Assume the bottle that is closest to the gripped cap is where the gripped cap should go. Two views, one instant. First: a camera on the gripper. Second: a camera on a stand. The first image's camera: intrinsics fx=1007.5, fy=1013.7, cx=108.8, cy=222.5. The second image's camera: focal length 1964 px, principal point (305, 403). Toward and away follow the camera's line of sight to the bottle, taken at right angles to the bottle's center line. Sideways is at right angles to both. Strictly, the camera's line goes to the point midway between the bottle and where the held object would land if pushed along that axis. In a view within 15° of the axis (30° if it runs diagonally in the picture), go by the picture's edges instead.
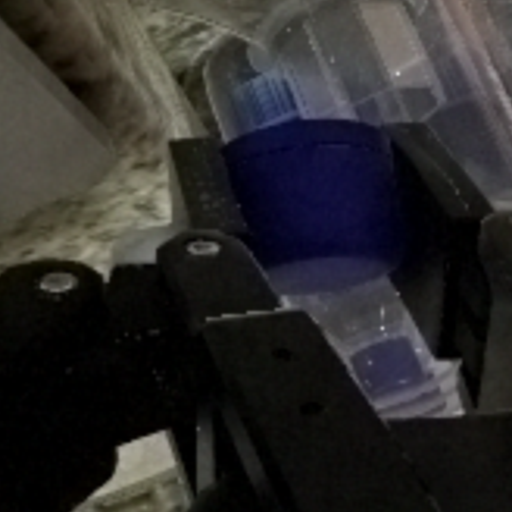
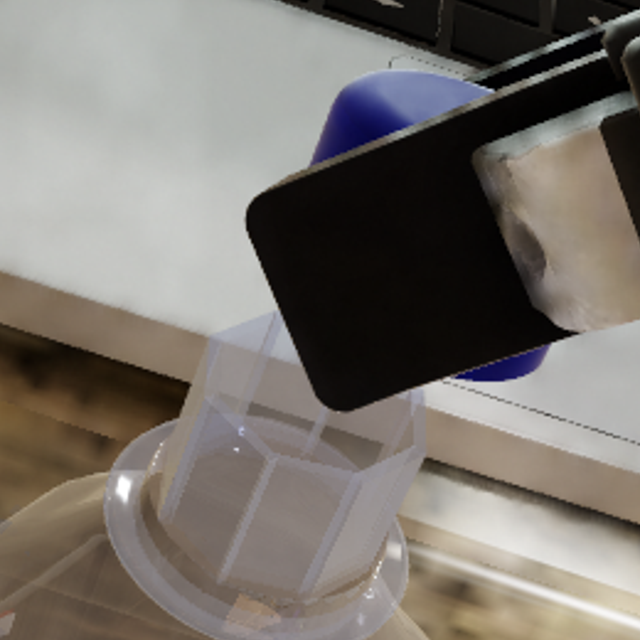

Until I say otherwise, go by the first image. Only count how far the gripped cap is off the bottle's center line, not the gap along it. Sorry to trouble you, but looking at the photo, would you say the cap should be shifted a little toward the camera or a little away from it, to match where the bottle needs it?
away

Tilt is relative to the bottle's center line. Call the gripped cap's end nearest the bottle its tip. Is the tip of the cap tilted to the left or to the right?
The tip is tilted to the right.

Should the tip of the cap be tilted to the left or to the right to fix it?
The tip should be tilted to the left.

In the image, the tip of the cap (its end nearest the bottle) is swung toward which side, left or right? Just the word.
right

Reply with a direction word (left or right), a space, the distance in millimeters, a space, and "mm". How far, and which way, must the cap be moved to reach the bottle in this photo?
right 14.2 mm

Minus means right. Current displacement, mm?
14.2 mm
